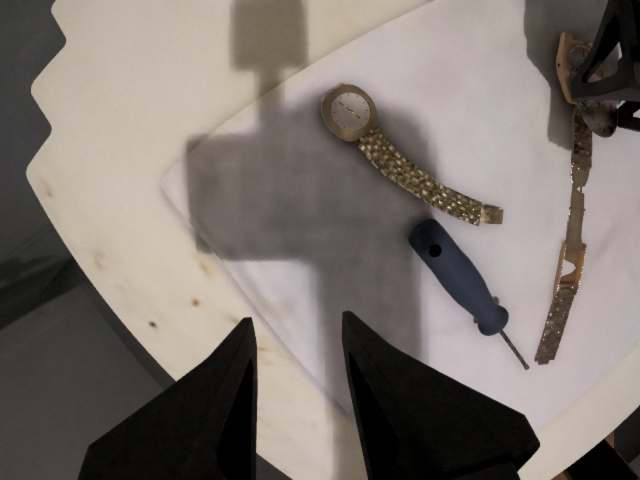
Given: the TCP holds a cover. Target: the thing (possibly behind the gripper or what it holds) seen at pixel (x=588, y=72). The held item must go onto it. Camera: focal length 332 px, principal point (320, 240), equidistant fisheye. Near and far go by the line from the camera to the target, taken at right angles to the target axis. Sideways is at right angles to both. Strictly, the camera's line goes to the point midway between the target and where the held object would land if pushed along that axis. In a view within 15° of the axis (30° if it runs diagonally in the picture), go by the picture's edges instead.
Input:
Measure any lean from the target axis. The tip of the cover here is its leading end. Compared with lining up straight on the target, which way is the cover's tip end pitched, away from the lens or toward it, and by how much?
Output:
Toward the lens, 6°
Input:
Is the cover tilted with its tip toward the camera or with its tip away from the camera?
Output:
It's tilted 6° with its tip toward the camera.
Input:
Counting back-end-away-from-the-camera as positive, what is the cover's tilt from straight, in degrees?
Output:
6 degrees
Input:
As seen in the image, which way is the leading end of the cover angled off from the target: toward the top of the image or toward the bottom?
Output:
bottom
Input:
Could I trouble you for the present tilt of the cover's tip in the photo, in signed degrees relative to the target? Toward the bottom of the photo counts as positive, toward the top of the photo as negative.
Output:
+7°
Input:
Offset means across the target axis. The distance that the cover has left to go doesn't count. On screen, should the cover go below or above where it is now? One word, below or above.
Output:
above
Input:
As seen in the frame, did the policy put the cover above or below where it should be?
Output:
Below
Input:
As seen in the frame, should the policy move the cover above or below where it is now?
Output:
Above
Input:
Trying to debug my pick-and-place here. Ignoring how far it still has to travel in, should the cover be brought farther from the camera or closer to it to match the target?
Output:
Farther
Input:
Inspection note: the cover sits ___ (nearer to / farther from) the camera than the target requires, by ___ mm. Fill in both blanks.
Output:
Nearer to, 13.7 mm
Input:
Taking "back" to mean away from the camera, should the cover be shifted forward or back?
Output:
back
